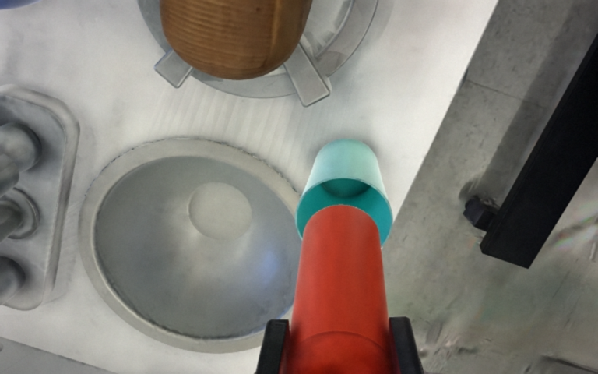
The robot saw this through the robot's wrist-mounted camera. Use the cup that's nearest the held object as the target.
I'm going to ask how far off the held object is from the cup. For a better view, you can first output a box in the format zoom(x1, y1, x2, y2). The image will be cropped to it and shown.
zoom(150, 4, 520, 374)
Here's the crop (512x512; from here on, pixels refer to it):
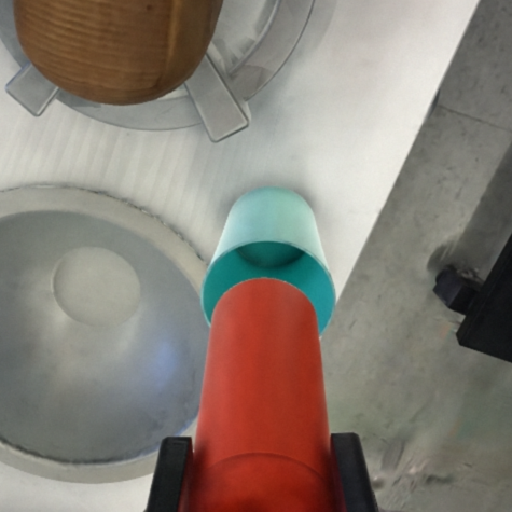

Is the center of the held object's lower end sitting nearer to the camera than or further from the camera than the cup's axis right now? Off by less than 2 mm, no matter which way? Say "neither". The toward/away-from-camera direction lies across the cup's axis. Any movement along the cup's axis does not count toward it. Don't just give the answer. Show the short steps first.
Leading end at (264, 322), cup at (267, 300)
Gap along the axis ≈ 28.1 mm
Pushed straight in, it lands at (266, 282)
Its miss has a component of 17.7 px nearer to the camera
Scale that way ≈ 2.47 px/mm
Offset = 17.7 / 2.47 = 7.2 mm
=> Nearer

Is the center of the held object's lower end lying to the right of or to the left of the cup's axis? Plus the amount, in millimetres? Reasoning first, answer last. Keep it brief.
Leading end at (264, 322), cup at (267, 300)
Gap along the axis ≈ 28.1 mm
Pushed straight in, it lands at (266, 282)
Its miss has a component of 2.1 px to the left
Scale that way ≈ 2.79 px/mm
Offset = 2.1 / 2.79 = 0.8 mm
=> 0.8 mm left

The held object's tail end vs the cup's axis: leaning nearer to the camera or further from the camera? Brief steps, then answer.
If it were straight, the held object would be seen about 30° from end-on
It's seen about 32° from end-on
Its tail end leans 32 - 30 = 2° further from the camera, so its leading end points nearer to the camera
=> Further

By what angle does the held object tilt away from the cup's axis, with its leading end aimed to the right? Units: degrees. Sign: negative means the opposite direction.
-1

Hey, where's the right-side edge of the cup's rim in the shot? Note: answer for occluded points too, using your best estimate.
(333, 303)

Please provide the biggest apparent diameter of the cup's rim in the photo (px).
130

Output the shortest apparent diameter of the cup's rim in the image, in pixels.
113

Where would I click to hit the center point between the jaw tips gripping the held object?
(260, 464)

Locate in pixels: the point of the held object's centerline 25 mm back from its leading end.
(263, 366)

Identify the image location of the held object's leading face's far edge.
(262, 365)

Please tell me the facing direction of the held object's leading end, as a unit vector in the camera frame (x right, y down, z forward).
[0.07, -0.45, 0.89]

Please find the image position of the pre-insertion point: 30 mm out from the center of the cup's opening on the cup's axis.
(265, 344)

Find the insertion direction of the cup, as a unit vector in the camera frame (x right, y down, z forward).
[0.09, -0.42, 0.90]

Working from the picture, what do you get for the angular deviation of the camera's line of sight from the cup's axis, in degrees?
29
